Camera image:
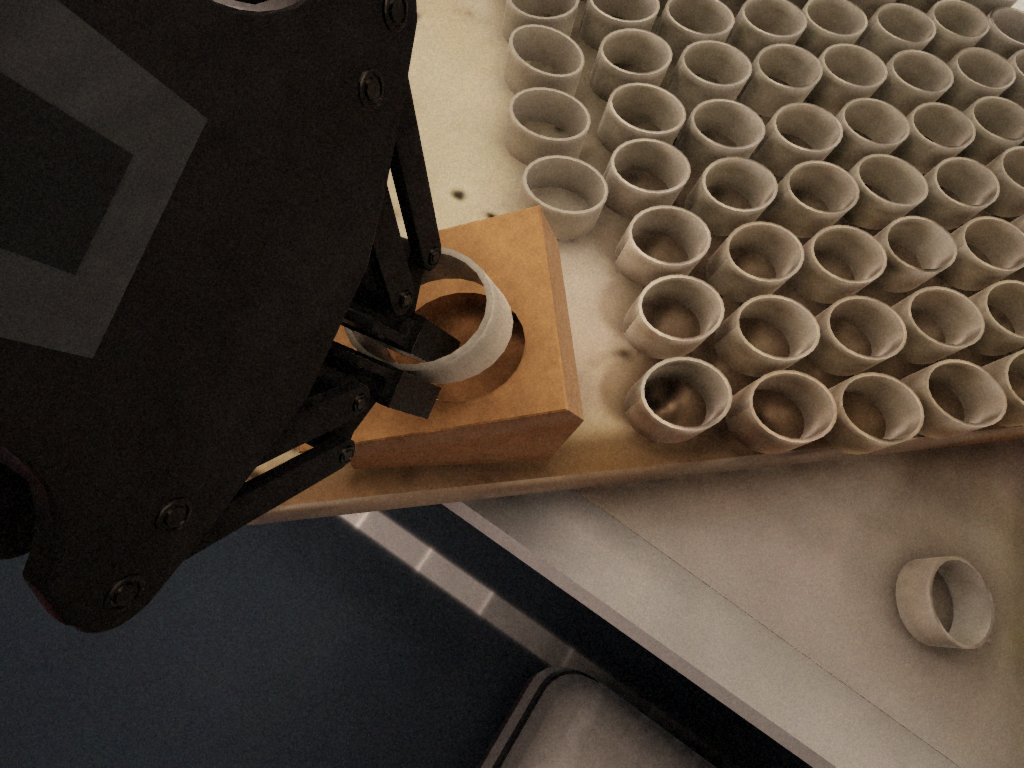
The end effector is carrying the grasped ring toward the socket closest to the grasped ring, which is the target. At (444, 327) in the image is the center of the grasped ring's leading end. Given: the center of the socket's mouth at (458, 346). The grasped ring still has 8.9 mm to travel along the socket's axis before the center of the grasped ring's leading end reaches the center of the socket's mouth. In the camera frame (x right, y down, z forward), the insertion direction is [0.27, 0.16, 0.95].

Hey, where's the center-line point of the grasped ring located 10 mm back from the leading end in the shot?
(429, 316)
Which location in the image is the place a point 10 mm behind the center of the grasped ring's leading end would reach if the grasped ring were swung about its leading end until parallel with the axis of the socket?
(427, 317)
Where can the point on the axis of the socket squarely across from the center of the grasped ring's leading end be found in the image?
(445, 338)
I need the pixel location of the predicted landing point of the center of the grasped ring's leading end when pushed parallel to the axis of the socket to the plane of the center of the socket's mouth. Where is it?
(457, 336)
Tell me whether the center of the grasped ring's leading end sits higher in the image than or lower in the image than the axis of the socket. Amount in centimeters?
0.3 cm higher
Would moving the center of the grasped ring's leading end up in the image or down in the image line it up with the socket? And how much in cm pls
0.3 cm down
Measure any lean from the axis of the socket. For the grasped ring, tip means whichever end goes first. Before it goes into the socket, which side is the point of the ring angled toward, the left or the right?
It's angled toward the left.
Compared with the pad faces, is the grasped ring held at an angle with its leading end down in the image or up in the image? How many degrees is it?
0°
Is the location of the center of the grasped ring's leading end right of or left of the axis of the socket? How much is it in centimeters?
0.0 cm
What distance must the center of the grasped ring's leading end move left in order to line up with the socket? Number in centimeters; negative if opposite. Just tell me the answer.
0.0
